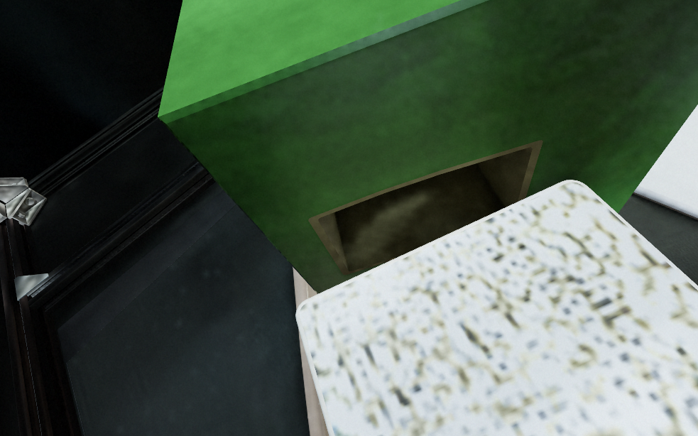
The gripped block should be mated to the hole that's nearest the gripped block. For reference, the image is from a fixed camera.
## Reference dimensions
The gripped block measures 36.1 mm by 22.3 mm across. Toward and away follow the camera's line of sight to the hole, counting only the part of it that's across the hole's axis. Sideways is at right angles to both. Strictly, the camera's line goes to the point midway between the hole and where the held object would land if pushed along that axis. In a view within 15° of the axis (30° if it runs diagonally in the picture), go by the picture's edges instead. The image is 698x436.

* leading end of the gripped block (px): x=434, y=274
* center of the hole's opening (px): x=425, y=218
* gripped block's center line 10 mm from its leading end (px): x=475, y=342
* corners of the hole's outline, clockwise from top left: x=315, y=216, x=534, y=142, x=512, y=220, x=349, y=272
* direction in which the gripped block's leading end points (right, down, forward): [-0.34, -0.74, 0.58]
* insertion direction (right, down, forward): [-0.20, -0.77, 0.60]
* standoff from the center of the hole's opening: 15.5 mm
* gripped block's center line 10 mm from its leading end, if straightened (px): x=464, y=346
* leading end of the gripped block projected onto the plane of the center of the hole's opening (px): x=400, y=192
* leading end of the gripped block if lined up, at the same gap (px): x=459, y=292
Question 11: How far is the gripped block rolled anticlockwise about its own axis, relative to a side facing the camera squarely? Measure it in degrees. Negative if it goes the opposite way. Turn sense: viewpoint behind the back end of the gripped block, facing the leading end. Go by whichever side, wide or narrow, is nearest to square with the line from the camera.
-10
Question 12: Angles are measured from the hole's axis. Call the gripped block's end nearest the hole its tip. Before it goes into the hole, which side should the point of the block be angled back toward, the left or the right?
It should be angled back toward the right.
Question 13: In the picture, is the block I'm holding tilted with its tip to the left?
Yes
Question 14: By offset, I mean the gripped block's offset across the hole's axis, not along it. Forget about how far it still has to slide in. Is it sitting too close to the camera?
Yes
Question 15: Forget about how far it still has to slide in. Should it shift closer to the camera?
No
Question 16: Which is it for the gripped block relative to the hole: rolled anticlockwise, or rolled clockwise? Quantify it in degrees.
1 degree clockwise
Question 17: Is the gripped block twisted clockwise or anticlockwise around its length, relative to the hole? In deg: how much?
1 degree clockwise
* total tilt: 8 degrees
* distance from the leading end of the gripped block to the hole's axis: 11.1 mm
